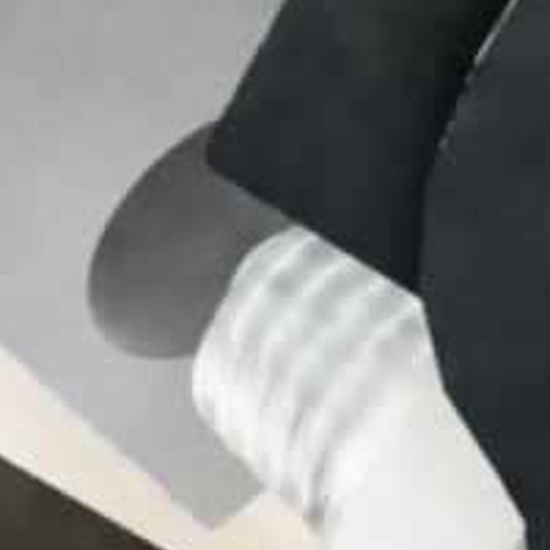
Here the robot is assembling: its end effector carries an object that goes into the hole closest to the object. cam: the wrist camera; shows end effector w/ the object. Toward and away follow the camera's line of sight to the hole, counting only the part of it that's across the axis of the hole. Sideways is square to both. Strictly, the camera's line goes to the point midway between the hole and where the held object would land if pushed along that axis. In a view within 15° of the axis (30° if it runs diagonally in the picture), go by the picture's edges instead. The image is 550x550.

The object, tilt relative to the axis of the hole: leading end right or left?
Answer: left
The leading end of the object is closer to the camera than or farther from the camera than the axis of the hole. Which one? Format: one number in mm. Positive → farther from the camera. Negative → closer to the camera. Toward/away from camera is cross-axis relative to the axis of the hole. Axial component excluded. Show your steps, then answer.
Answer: Leading end at (259, 266), hole at (232, 236)
Gap along the axis ≈ 1.0 mm
Pushed straight in, it lands at (253, 259)
Its miss has a component of 30.9 px farther from the camera
Scale that way ≈ 6.63 px/mm
Offset = 30.9 / 6.63 = 4.7 mm
Answer: +4.7
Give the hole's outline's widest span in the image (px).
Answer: 329
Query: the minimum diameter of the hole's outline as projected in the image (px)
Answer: 194
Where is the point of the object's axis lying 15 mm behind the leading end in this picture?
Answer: (370, 367)
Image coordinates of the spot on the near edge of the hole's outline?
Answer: (163, 154)
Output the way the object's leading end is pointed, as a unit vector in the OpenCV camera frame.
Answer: [-0.65, -0.63, 0.43]
